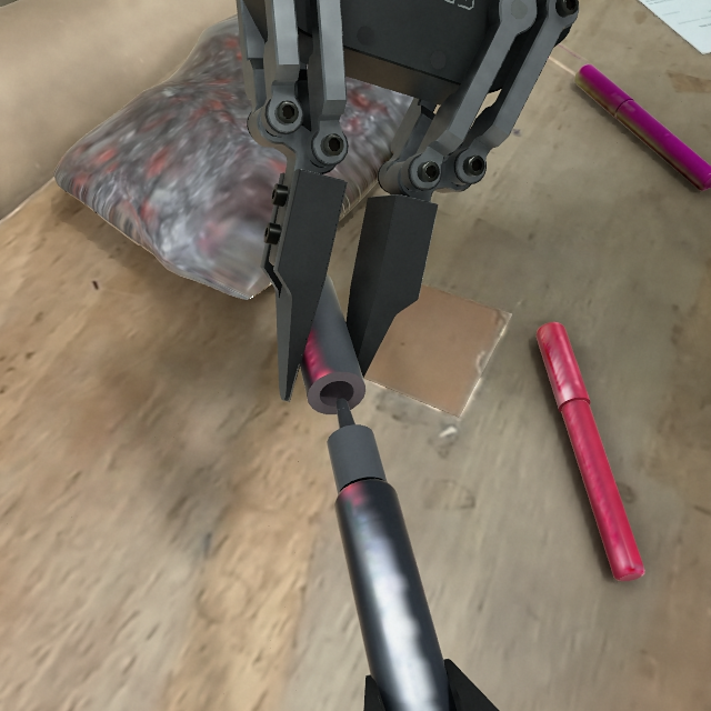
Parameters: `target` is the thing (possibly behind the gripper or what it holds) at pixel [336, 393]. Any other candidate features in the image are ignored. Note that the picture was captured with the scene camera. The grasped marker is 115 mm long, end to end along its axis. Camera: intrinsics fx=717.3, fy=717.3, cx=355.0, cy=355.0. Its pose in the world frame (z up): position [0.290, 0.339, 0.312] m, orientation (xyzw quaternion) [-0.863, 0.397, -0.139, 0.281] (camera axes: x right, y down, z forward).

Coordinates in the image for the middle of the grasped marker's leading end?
[341, 401]
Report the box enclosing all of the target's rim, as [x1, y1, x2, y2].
[319, 380, 353, 406]
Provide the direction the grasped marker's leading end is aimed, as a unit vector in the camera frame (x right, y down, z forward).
[-0.20, -0.71, 0.67]
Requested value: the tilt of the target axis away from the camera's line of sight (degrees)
46°
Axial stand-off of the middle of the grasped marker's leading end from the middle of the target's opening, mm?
3.1 mm
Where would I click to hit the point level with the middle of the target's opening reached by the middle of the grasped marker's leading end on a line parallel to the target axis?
[338, 392]
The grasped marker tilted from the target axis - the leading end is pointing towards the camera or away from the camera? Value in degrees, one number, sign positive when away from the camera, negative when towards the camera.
-5
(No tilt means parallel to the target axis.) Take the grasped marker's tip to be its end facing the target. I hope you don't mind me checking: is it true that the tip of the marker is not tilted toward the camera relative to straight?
No
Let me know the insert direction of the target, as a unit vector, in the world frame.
[0.60, 0.77, -0.20]
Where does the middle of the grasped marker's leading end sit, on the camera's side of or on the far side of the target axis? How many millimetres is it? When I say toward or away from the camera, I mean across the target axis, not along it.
Camera's side, 0.1 mm
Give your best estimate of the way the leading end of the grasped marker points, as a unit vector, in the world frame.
[0.61, 0.78, -0.12]
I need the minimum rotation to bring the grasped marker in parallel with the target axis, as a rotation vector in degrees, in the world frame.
[-4, 3, 0]
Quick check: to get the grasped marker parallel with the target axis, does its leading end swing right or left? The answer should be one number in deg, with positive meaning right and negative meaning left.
-1
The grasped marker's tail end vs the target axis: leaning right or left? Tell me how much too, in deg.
Left, 1°
